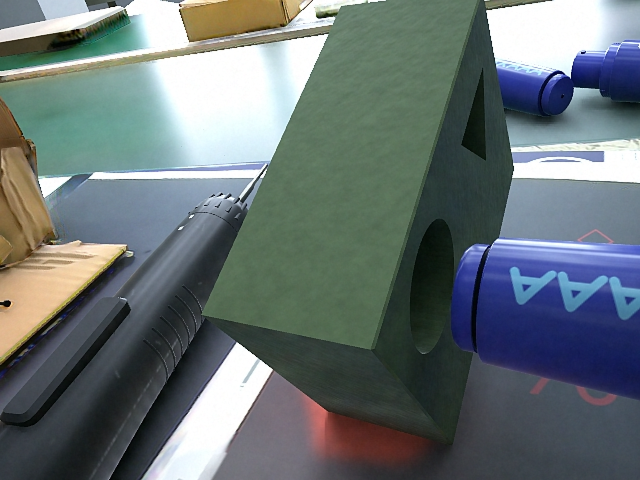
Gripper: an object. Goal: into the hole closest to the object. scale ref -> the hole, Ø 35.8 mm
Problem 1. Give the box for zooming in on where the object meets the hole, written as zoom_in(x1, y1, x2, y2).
zoom_in(290, 130, 640, 480)
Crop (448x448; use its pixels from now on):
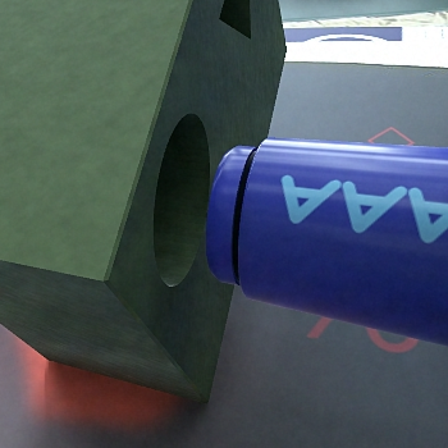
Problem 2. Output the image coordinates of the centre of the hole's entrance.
(184, 199)
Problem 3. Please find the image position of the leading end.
(219, 211)
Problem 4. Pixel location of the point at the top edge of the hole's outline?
(195, 114)
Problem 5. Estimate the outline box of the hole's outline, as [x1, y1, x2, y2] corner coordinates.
[153, 113, 209, 286]
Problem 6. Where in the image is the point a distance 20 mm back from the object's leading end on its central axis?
(324, 227)
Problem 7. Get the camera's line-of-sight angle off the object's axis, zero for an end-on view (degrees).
76
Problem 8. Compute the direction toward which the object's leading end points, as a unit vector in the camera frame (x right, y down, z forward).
[-0.87, -0.10, 0.48]
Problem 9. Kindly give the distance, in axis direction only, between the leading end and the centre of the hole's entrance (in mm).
7.2
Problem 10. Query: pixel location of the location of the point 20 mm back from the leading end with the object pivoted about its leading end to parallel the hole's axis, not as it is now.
(324, 226)
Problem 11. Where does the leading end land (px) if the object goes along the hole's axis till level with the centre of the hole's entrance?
(185, 207)
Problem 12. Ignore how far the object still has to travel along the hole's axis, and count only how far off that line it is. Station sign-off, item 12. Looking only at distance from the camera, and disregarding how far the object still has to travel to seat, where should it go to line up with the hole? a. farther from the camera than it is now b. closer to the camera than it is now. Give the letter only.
b
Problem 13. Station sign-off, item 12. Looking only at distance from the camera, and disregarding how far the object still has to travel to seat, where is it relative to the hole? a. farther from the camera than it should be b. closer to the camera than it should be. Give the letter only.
a
